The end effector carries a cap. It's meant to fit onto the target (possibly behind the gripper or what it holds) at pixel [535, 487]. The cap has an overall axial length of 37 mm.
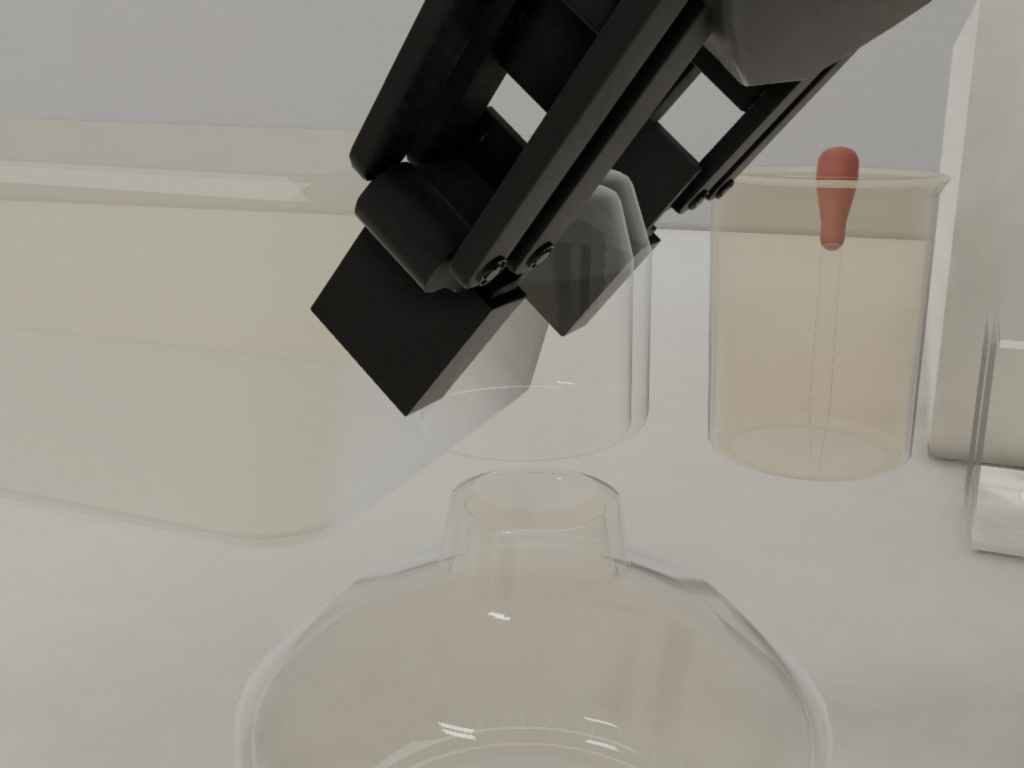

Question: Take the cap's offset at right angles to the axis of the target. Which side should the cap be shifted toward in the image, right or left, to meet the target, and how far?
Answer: Right, 1.4 mm
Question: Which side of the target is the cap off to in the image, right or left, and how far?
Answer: Left, 1.4 mm
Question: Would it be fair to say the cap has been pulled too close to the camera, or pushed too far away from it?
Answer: pulled
